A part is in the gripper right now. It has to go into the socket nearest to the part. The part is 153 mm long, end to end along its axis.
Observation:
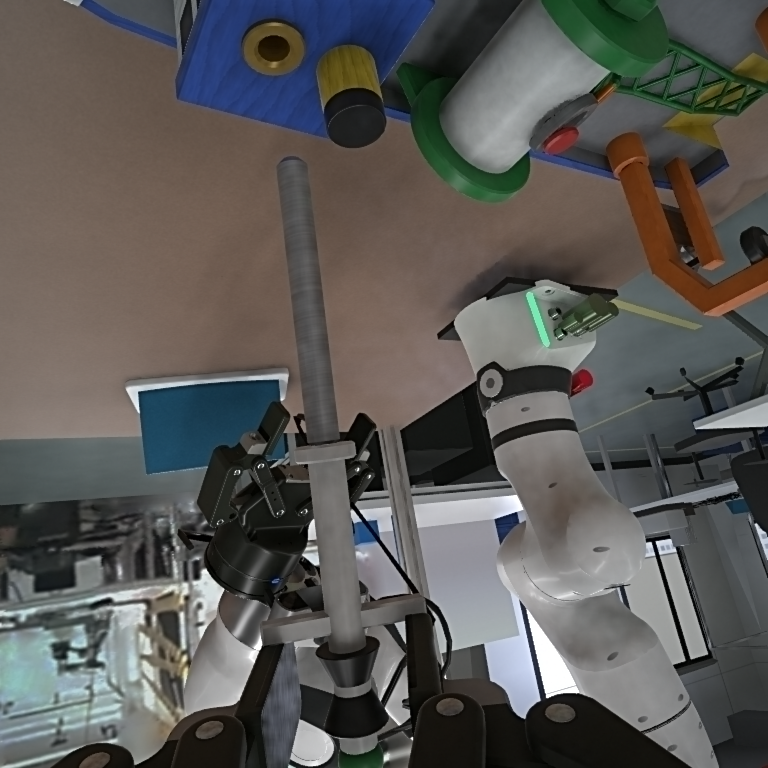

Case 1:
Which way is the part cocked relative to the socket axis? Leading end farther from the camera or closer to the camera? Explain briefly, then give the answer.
If it were straight, the part would be seen about 51° from end-on
It's seen about 67° from end-on
Its tail end leans 67 - 51 = 16° farther from the camera, so its leading end points closer to the camera
Final answer: Closer

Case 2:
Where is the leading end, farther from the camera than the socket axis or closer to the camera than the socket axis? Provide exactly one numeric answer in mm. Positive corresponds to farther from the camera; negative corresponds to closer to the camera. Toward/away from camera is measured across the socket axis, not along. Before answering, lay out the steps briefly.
Leading end at (291, 159), socket at (274, 51)
Gap along the axis ≈ 34.1 mm
Pushed straight in, it lands at (276, 56)
Its miss has a component of 4.8 px farther from the camera
Scale that way ≈ 3.09 px/mm
Offset = 4.8 / 3.09 = 1.6 mm
Final answer: +1.6
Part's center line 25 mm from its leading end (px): (302, 256)
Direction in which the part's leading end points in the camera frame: [-0.12, -0.99, 0.06]
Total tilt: 16°
